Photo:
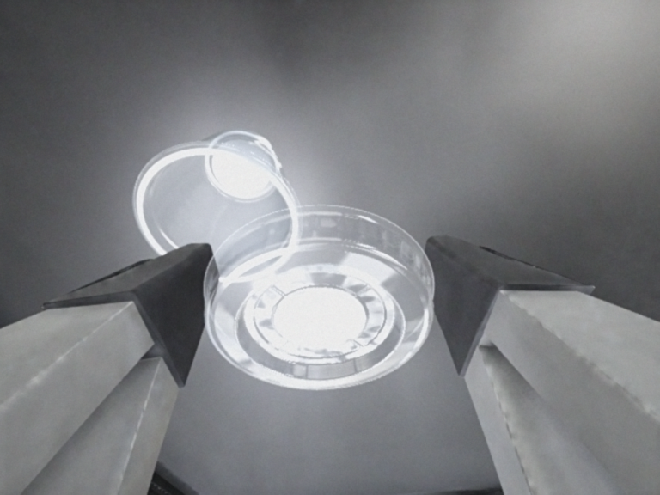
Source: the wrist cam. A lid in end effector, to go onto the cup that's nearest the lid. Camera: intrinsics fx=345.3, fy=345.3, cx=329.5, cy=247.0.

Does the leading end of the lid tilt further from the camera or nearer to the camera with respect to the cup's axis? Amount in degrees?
0 degrees
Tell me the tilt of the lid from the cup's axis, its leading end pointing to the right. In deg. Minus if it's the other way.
0
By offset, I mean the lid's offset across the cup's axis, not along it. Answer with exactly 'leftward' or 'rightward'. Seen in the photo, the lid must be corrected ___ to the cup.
leftward
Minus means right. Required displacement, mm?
25.8 mm
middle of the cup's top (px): (219, 224)
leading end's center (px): (320, 302)
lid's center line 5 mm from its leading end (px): (320, 321)
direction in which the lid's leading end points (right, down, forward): [-0.03, -0.61, 0.79]
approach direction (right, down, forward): [-0.03, -0.61, 0.79]
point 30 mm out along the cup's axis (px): (185, 310)
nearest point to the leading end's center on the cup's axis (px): (191, 297)
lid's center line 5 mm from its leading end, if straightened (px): (320, 321)
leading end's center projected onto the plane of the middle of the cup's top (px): (319, 230)
